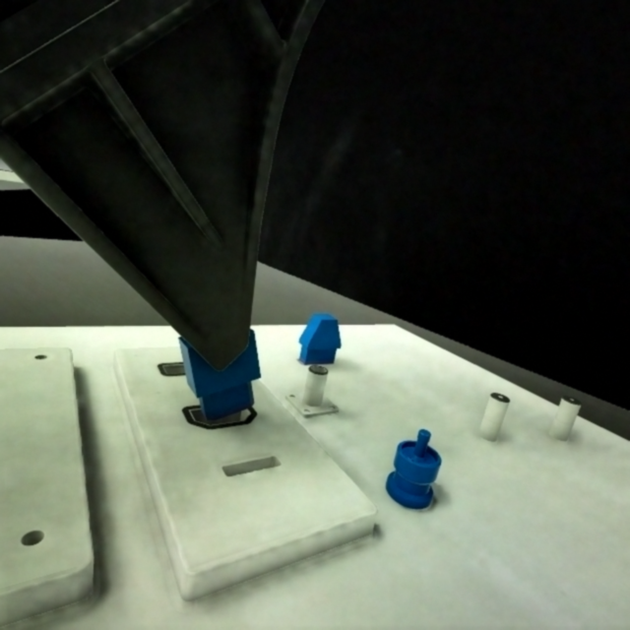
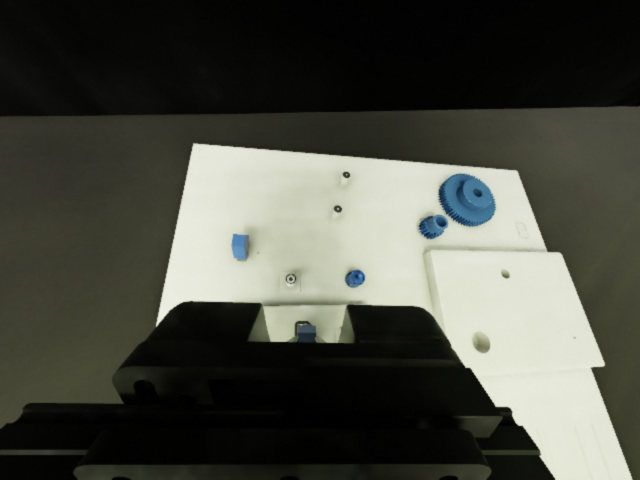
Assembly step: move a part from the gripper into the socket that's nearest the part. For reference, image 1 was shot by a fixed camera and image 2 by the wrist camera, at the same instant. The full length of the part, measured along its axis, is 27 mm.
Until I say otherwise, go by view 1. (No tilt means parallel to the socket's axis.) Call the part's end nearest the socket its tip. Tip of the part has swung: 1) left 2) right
2
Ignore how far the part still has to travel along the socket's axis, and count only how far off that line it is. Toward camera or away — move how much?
1.1 mm away from the camera.
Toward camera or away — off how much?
1.1 mm toward the camera.
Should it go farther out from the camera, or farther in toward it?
Farther out from the camera, 1.1 mm.
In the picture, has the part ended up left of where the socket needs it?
No
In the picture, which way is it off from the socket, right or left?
right
